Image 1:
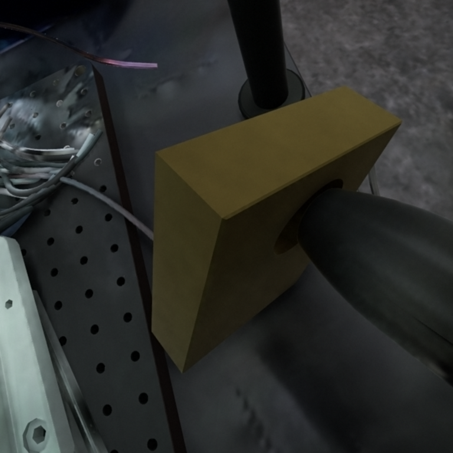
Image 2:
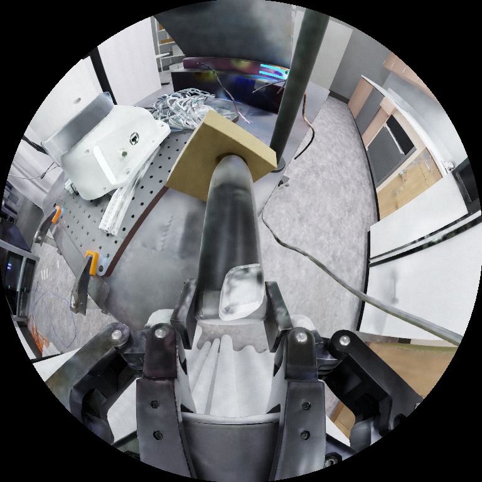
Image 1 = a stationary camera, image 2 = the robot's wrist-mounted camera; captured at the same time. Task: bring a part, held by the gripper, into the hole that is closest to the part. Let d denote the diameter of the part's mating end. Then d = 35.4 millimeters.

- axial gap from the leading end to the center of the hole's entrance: 3.1 mm
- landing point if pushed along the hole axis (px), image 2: (232, 162)
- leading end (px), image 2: (232, 164)
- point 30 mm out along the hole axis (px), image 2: (227, 185)
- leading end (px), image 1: (317, 216)
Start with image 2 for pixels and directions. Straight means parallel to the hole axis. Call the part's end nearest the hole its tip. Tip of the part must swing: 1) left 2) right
2
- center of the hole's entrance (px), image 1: (308, 218)
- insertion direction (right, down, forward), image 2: [0.06, -0.94, 0.33]
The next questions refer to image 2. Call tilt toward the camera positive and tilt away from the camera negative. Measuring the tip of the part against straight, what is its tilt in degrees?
-14.7°
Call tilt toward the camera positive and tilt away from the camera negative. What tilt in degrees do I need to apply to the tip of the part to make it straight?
+14.7°
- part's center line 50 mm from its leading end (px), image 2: (231, 194)
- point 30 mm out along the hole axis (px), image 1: (372, 273)
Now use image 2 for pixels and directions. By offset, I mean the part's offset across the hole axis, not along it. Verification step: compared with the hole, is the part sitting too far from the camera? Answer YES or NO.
NO
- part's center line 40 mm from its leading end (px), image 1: (422, 281)
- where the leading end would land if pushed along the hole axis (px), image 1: (311, 211)
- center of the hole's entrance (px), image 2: (230, 165)
